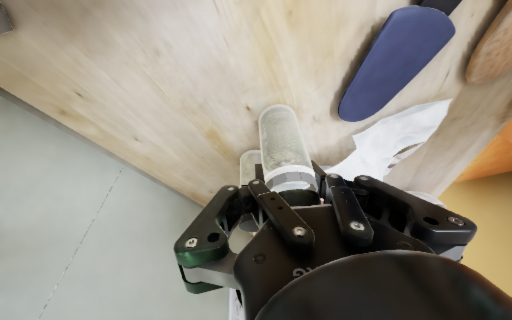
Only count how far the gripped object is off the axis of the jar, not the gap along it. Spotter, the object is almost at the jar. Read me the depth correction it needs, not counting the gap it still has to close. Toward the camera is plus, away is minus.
+7.8 mm
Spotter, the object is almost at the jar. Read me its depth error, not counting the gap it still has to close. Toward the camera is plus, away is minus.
-7.8 mm
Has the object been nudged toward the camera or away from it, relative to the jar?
Away from it
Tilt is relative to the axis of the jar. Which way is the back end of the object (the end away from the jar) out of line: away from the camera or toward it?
Away from the camera
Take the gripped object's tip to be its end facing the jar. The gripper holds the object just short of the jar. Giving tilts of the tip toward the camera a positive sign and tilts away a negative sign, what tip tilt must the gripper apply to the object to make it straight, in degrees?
-3°
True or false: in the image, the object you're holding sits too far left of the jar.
True
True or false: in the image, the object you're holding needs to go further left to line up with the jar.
False
